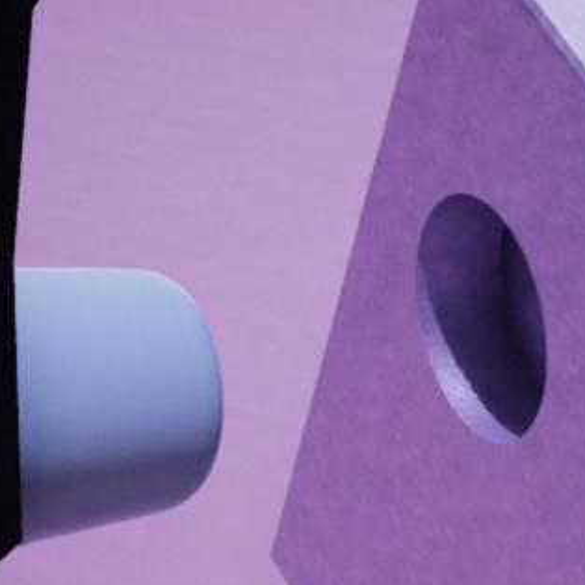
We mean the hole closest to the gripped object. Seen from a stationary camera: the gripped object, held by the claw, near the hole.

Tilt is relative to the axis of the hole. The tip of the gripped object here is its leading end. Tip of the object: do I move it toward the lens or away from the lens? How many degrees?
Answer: Toward the lens, 8°

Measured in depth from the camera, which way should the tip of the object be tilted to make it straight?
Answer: Toward the camera

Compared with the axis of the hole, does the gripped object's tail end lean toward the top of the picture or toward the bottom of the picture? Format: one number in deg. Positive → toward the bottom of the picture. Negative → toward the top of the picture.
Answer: -5

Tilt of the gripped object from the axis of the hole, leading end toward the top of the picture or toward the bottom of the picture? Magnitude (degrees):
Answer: down, 5°

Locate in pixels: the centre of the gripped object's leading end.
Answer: (166, 388)

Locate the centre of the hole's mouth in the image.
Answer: (479, 319)

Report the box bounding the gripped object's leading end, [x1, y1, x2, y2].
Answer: [104, 270, 230, 506]

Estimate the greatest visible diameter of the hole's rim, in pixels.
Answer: 255 px

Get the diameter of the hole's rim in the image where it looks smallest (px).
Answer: 121 px

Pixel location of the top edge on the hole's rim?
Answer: (452, 194)

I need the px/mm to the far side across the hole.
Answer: 4.4

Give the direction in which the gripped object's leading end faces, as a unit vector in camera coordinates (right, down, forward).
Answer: [0.80, -0.09, 0.59]

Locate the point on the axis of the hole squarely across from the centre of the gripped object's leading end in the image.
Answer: (164, 387)

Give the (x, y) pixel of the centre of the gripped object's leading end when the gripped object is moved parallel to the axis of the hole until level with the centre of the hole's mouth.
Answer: (481, 319)

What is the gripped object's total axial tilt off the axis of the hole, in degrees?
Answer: 9°
